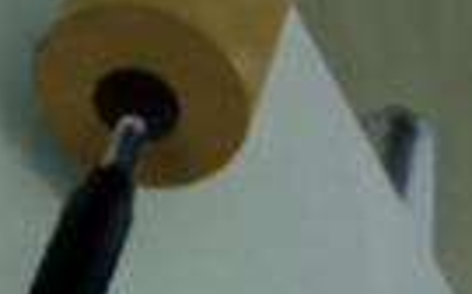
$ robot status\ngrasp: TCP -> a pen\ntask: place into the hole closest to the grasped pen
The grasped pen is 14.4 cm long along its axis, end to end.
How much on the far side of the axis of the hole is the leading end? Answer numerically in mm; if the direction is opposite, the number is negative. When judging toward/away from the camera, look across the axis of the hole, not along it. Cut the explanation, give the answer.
-2

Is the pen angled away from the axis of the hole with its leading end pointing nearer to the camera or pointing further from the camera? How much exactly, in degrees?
1 deg further

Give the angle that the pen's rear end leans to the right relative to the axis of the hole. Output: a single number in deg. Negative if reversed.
1

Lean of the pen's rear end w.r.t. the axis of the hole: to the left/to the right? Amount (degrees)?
1 deg right
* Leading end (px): (131, 128)
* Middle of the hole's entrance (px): (136, 107)
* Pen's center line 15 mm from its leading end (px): (102, 203)
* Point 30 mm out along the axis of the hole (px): (74, 259)
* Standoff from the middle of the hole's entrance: 6 mm
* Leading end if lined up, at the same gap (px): (125, 134)
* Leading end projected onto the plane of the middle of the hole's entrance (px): (143, 100)
